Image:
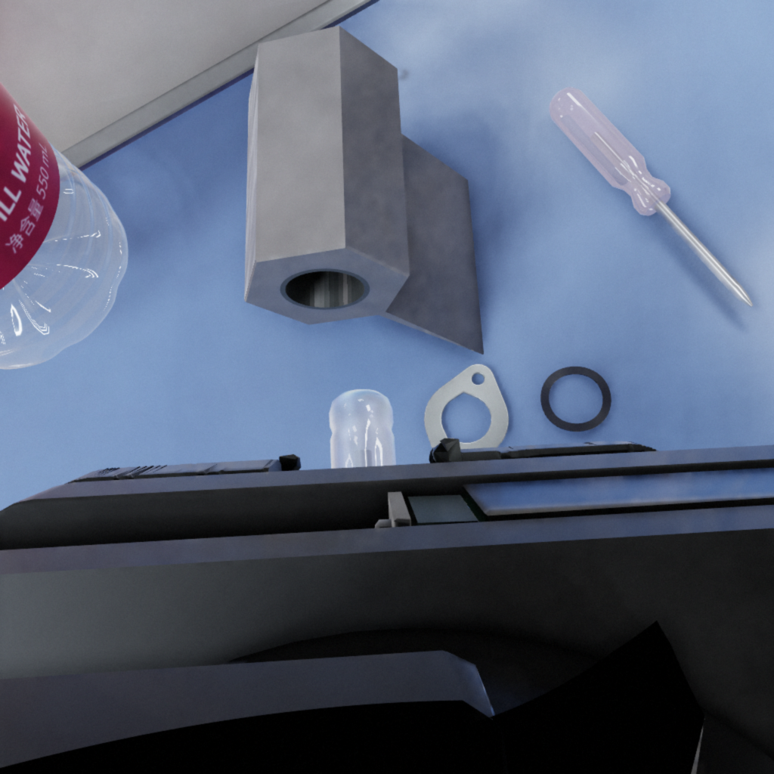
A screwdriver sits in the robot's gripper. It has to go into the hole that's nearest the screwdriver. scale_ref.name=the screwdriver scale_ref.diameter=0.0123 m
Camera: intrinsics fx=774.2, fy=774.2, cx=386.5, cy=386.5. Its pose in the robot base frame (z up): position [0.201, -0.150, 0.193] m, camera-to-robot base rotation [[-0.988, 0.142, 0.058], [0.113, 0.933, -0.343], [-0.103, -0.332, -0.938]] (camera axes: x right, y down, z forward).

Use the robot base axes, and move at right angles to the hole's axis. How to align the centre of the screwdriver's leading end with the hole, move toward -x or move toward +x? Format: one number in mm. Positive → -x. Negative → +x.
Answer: -7.6
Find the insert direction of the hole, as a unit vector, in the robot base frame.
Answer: [-0.07, -1.00, 0.00]
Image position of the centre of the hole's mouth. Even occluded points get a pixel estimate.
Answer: (325, 290)
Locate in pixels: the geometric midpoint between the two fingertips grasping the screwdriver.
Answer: (370, 595)
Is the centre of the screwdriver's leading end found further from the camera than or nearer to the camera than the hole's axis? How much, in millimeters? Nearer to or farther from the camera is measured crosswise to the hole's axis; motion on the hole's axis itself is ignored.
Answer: 7.3 mm nearer
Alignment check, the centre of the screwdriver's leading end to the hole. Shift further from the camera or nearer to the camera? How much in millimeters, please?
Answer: 7.3 mm further
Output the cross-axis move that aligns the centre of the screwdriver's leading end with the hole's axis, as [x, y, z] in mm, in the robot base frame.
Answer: [7.6, -0.5, -6.3]
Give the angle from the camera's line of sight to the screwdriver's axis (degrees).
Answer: 70
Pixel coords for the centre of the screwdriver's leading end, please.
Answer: (360, 392)
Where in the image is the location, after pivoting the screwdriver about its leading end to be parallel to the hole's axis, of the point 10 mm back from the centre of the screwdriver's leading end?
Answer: (361, 441)
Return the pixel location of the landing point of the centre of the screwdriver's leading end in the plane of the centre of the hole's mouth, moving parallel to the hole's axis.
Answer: (356, 273)
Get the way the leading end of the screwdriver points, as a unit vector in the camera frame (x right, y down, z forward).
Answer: [-0.06, -0.94, 0.34]
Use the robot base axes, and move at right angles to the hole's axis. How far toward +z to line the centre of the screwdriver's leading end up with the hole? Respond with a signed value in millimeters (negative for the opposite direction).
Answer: -6.3
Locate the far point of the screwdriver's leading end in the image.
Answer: (359, 401)
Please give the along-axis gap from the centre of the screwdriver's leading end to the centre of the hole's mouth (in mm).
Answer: 26.2
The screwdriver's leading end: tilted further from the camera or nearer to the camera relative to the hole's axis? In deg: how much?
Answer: 0°
